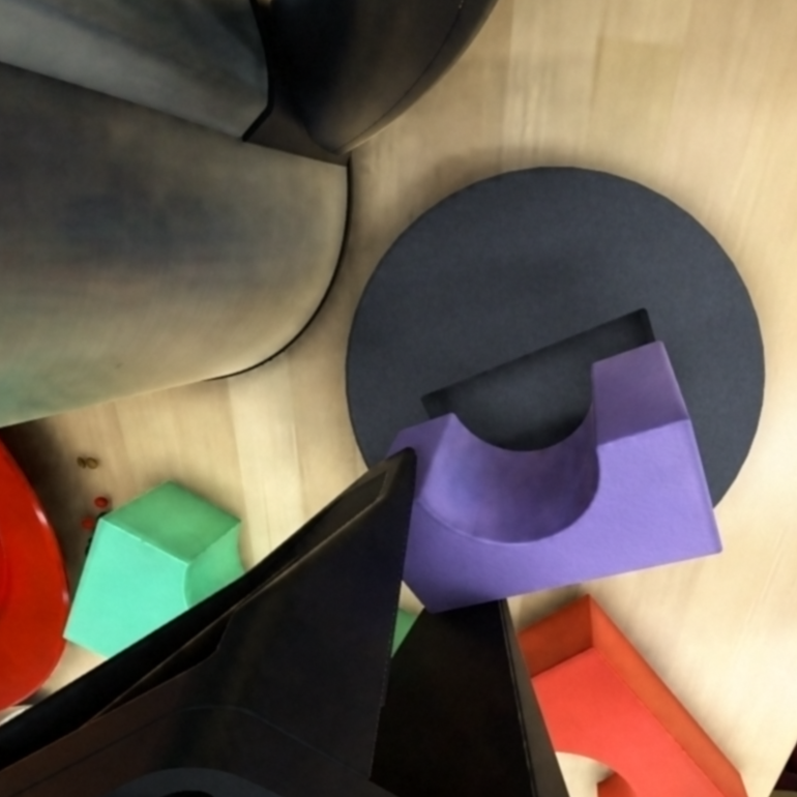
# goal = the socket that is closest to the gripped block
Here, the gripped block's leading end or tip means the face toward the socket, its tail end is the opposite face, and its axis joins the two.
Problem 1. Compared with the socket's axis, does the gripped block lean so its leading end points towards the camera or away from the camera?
Towards
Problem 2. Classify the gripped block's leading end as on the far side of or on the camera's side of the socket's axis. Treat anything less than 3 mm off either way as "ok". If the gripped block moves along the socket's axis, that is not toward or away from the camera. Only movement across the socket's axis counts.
ok
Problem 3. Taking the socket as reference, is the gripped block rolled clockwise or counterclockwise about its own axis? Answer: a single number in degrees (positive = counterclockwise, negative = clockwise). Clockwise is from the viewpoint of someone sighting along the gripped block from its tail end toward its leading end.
0
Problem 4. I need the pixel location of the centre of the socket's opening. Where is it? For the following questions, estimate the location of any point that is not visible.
(548, 411)
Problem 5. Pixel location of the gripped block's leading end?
(543, 443)
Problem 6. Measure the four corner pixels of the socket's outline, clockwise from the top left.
(419, 397), (645, 306), (679, 425), (468, 497)
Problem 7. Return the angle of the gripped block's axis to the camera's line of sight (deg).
33
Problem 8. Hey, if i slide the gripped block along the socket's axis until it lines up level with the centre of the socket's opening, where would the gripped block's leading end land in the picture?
(547, 411)
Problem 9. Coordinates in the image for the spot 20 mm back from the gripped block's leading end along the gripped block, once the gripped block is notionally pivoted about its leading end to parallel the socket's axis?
(540, 471)
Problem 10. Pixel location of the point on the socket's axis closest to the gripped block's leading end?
(545, 443)
